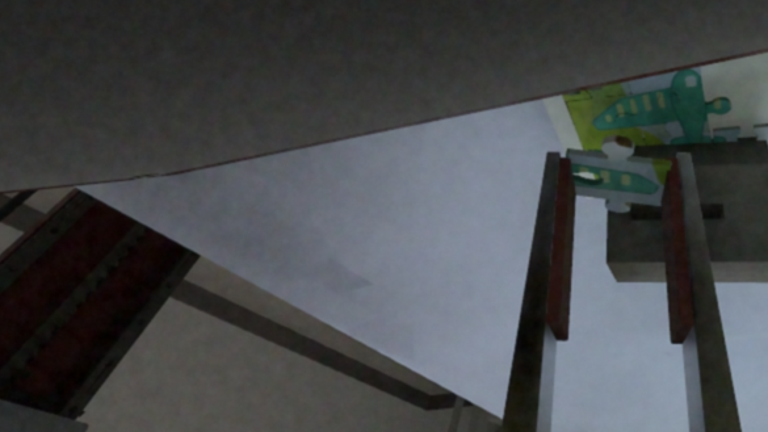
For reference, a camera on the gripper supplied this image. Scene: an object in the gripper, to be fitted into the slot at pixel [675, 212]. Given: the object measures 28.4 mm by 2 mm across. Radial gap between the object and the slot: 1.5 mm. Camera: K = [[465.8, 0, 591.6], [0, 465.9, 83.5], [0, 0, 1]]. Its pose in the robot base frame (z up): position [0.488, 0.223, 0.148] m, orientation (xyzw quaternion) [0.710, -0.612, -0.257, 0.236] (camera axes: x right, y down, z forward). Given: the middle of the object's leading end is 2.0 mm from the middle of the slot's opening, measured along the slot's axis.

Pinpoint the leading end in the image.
(617, 209)
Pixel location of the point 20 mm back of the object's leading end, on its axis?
(617, 185)
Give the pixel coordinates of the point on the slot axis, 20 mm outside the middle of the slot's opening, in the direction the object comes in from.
(673, 189)
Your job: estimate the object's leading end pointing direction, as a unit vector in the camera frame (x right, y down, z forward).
[0.04, 0.58, 0.81]
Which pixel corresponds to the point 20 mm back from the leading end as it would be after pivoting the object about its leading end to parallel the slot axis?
(609, 186)
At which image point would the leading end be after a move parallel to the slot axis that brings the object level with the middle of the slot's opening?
(618, 211)
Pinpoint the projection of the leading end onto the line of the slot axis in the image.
(675, 210)
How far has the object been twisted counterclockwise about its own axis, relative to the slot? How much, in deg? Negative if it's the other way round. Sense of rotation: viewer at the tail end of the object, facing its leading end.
-6
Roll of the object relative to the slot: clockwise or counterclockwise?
Clockwise
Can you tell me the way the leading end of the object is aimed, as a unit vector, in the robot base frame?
[-0.96, -0.14, -0.24]
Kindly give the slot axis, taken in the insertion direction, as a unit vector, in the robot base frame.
[-0.93, -0.26, -0.26]
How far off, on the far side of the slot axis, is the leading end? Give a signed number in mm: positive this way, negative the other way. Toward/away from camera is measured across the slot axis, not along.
4
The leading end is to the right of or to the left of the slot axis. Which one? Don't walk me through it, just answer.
Left
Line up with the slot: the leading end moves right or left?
Right
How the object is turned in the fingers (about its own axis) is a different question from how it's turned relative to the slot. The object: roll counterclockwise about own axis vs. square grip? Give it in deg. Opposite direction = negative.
-7
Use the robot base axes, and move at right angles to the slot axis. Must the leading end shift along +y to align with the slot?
No
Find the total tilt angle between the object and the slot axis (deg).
7
